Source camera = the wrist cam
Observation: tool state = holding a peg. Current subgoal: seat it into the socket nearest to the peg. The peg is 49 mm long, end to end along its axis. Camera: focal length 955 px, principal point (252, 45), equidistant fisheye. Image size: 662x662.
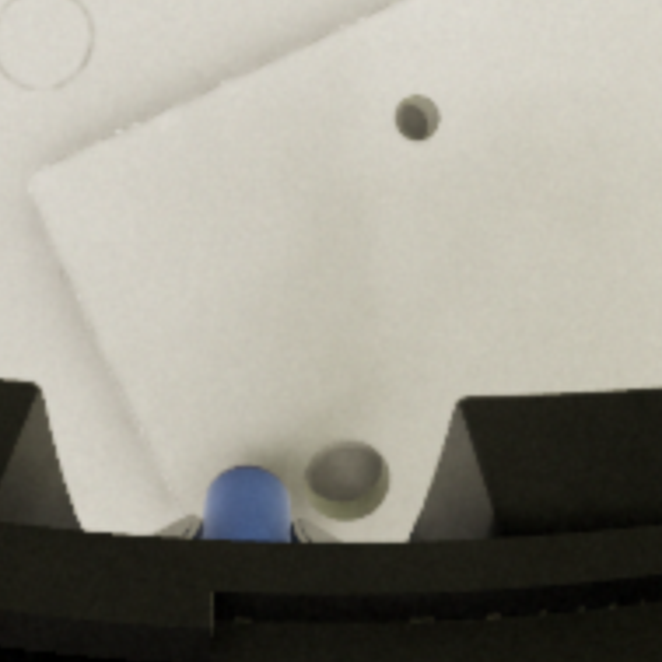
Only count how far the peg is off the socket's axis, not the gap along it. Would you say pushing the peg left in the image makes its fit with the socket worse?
Yes

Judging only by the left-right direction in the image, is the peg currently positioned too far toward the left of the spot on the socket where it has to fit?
Yes

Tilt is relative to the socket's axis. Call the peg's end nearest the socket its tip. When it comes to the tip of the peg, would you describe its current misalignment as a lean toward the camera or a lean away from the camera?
Toward

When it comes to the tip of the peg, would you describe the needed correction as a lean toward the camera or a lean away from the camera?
Away
